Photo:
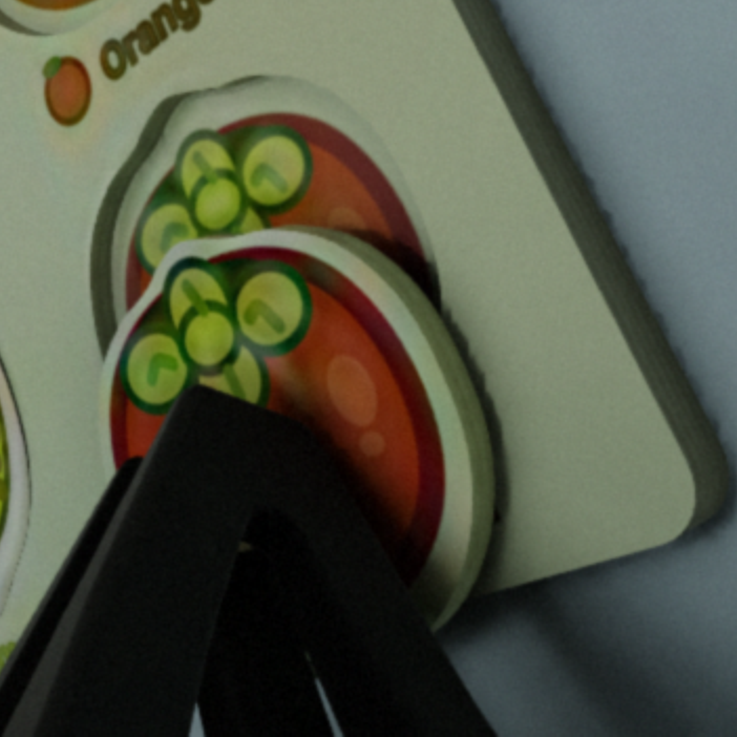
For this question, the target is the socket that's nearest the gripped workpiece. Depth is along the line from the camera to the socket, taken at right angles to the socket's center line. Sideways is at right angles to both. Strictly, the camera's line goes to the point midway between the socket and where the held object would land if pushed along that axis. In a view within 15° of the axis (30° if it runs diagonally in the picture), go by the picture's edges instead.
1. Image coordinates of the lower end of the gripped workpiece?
(280,443)
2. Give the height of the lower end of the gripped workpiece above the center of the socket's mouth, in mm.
2
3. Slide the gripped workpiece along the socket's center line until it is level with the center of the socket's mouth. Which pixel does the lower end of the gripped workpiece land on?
(293,438)
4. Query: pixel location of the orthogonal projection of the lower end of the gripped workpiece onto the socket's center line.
(231,301)
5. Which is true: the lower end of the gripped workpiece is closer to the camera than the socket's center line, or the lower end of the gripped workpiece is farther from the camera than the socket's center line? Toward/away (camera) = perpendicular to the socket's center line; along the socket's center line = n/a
closer
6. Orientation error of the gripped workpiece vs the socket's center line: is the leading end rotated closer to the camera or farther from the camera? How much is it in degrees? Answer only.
0°
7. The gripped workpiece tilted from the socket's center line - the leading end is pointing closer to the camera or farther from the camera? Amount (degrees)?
0°
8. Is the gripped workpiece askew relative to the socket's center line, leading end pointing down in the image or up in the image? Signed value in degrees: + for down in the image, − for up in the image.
-1
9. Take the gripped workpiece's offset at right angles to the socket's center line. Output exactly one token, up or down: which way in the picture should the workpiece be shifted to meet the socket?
up
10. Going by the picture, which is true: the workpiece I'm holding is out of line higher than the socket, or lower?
lower
